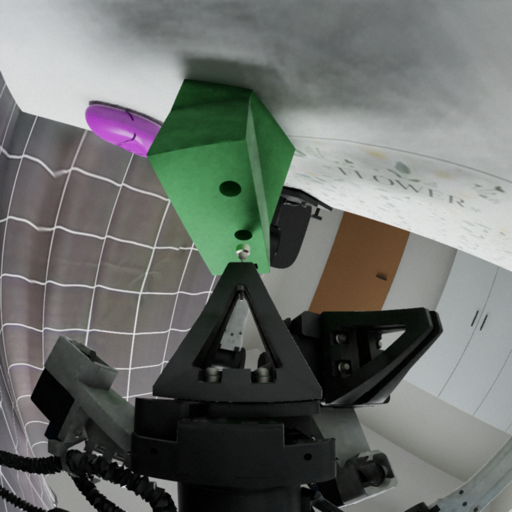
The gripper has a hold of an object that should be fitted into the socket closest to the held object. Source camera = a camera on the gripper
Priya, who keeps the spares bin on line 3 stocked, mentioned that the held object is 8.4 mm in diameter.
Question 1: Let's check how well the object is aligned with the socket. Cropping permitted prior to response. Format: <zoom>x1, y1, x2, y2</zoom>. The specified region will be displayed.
<zoom>200, 190, 300, 290</zoom>
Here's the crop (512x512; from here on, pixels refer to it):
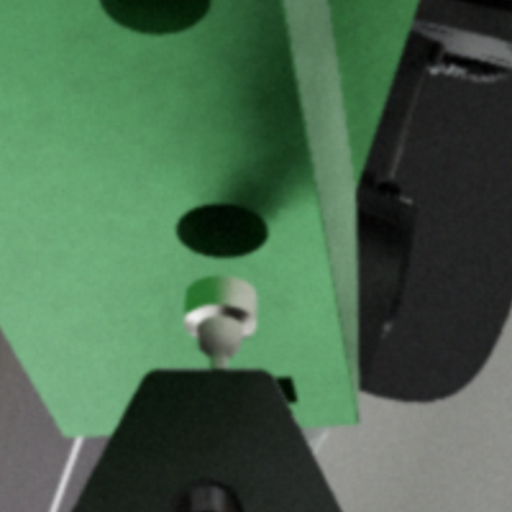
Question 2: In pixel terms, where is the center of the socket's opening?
[222, 231]
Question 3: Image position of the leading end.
[221, 295]
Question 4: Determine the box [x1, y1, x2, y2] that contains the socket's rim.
[176, 203, 268, 258]
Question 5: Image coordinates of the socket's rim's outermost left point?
[175, 229]
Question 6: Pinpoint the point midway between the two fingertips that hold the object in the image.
[208, 400]
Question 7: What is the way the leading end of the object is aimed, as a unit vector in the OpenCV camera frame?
[0.00, -0.85, 0.52]
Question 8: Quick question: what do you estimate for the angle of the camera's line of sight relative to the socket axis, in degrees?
54°
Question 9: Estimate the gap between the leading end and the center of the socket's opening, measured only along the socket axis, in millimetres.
8.2 mm
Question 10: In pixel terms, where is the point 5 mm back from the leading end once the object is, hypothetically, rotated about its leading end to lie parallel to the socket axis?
[219, 331]
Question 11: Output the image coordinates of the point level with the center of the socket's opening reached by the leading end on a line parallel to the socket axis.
[224, 239]
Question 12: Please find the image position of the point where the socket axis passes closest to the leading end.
[219, 288]
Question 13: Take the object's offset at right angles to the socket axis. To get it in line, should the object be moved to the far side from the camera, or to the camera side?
To the camera side, 1.6 mm.
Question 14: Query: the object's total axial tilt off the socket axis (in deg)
1°
